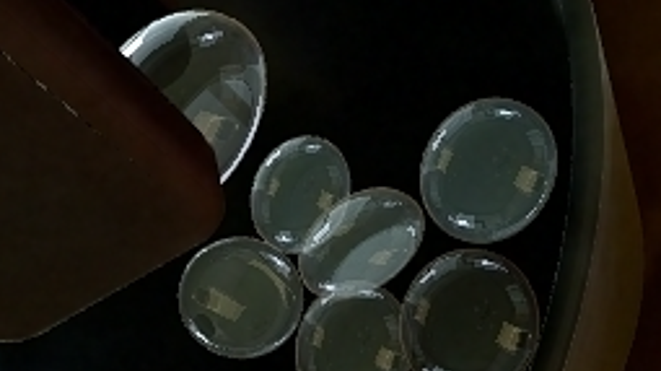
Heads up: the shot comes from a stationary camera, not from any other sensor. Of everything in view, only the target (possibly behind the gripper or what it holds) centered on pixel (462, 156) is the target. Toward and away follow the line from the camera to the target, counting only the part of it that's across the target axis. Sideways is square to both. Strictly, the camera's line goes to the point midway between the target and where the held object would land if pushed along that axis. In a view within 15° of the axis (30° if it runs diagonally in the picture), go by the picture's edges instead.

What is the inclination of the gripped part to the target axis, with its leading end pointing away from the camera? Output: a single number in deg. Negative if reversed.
-5

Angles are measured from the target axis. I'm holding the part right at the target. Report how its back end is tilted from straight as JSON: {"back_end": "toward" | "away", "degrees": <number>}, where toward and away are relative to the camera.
{"back_end": "away", "degrees": 5}

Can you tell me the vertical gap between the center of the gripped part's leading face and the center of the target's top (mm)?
32.8

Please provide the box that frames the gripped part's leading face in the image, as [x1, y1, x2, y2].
[139, 49, 279, 229]

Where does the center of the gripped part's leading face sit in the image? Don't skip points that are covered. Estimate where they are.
(205, 136)

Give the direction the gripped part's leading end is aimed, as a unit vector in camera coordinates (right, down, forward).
[0.57, 0.37, 0.73]

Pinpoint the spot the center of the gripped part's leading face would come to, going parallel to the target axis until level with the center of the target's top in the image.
(419, 222)

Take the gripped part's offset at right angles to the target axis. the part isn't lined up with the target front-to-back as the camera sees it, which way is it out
back, away from the camera

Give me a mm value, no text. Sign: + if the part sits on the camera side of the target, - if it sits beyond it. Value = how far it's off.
-1.6

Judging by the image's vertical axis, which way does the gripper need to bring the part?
Up

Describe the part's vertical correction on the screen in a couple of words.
Move it up

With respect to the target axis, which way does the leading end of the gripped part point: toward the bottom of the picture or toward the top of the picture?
down

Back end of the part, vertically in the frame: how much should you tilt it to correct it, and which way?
10°, down
